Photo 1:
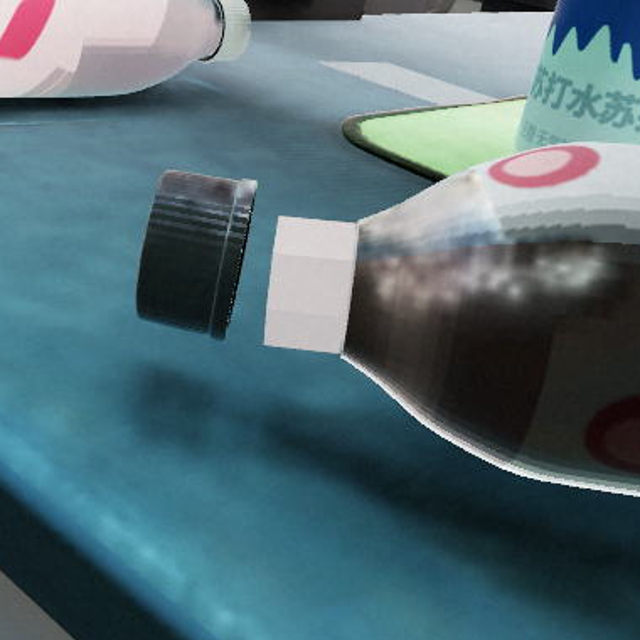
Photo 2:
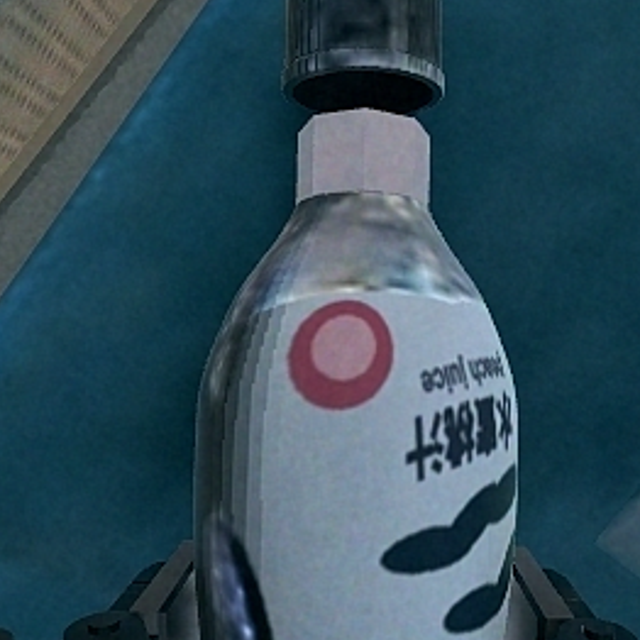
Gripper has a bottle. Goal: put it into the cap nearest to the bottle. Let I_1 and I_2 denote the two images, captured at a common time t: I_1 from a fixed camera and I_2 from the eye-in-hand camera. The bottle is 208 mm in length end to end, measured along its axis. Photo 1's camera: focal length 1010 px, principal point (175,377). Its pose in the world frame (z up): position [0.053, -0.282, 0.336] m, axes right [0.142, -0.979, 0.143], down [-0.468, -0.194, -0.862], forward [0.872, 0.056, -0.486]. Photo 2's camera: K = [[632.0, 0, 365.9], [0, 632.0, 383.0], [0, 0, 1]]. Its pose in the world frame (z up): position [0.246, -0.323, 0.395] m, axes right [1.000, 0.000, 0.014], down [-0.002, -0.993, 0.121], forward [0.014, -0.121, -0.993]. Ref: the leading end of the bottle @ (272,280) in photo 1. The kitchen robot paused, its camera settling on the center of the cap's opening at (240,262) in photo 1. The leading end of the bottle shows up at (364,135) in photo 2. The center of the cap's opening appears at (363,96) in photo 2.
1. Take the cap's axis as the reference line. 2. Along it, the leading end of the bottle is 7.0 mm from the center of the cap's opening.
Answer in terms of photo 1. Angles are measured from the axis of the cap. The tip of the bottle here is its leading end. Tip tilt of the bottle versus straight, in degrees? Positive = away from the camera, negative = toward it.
+3°
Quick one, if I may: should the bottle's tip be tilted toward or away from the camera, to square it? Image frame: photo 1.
Toward
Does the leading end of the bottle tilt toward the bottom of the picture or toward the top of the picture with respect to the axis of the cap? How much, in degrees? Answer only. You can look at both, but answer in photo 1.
5 deg down
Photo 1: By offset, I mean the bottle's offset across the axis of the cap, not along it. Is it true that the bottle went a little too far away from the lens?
Yes
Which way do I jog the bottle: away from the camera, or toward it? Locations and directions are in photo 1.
toward
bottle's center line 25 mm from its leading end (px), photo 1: (394,294)
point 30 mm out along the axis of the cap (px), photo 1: (385,290)
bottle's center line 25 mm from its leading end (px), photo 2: (361,252)
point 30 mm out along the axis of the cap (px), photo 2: (362,243)
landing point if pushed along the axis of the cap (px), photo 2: (364,100)
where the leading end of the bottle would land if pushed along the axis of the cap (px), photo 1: (238,274)
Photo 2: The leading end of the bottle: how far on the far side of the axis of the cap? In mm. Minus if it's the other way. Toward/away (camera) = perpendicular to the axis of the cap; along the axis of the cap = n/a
3
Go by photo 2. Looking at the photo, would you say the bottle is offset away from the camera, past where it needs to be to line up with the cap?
Yes
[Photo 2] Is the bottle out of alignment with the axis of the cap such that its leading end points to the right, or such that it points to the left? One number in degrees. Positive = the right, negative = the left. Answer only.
1
